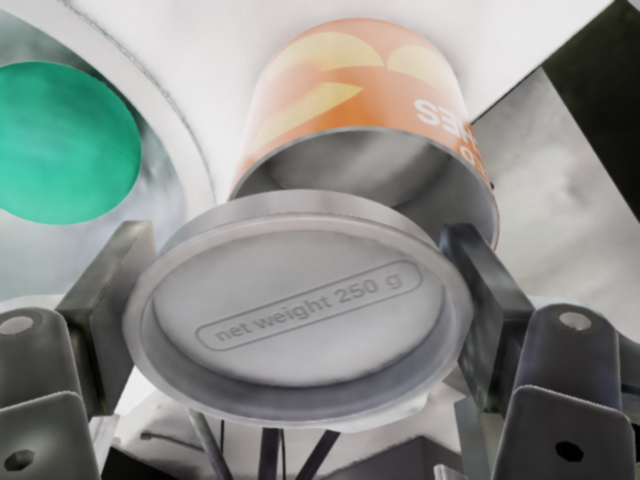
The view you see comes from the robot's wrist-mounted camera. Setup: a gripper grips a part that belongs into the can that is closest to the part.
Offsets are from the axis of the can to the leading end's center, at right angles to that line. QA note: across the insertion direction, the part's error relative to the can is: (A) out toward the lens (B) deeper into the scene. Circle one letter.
A
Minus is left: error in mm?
-12 mm
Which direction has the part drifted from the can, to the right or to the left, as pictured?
It has drifted to the left.
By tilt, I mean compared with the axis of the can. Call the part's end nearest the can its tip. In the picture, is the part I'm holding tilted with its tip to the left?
Yes
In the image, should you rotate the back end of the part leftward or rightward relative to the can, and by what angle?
Leftward, 4.7°
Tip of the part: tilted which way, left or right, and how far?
4.7° to the left
